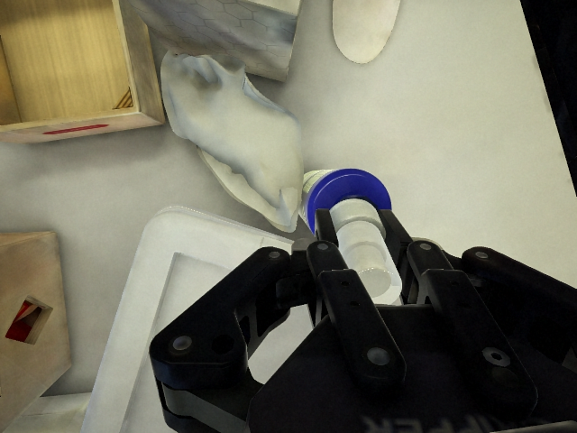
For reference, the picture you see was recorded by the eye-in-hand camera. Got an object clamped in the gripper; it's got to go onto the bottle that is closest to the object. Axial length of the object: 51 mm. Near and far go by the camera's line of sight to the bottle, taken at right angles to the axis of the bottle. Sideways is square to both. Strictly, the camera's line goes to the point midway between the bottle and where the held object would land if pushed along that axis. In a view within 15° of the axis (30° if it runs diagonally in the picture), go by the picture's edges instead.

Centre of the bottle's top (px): (359, 216)
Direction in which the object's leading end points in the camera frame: [0.00, -0.49, 0.87]
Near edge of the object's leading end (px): (328, 212)
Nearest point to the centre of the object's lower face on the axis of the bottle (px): (362, 217)
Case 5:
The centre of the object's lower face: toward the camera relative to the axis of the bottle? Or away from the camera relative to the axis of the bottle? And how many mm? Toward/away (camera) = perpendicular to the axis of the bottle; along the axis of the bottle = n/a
3.8 mm toward
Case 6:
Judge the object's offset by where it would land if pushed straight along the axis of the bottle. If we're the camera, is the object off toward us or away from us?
toward us
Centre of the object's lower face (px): (351, 222)
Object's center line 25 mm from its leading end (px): (360, 250)
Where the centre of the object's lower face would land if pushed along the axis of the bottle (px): (348, 221)
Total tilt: 22°
